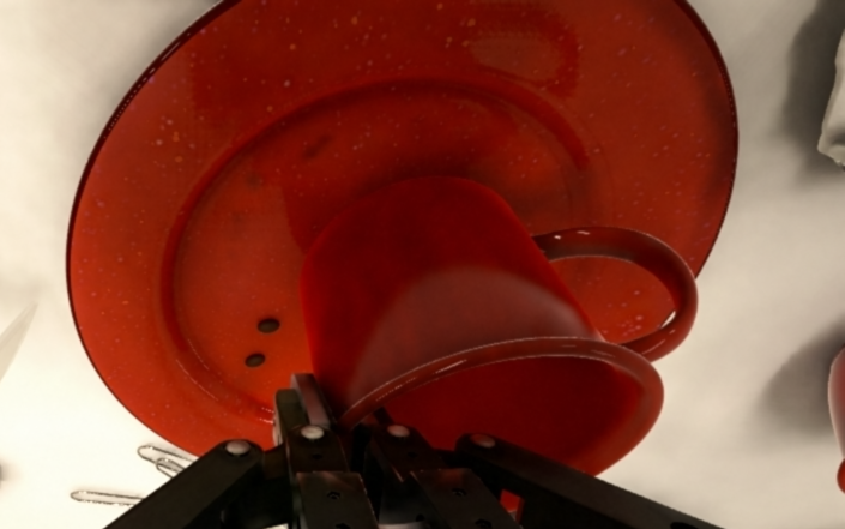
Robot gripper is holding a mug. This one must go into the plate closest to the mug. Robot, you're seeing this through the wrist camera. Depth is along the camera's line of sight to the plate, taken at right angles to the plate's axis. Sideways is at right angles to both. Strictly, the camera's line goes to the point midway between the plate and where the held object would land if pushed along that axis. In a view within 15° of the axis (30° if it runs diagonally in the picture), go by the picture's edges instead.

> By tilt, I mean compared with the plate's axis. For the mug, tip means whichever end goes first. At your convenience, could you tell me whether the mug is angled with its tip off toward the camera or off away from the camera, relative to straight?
Toward
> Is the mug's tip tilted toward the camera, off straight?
Yes.
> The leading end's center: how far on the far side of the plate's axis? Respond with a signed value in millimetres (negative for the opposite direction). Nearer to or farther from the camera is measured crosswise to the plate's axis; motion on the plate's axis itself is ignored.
-18.3
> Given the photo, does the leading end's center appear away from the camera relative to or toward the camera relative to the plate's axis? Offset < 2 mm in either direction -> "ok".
toward
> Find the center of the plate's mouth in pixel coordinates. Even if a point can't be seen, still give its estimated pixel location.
(380, 299)
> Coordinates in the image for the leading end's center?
(403, 271)
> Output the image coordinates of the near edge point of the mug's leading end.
(376, 187)
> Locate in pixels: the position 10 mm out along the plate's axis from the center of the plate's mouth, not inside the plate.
(385, 315)
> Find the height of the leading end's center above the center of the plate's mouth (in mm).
10.5
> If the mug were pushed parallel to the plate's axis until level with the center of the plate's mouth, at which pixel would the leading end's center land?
(397, 255)
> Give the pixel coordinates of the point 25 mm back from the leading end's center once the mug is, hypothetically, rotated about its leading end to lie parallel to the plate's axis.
(420, 315)
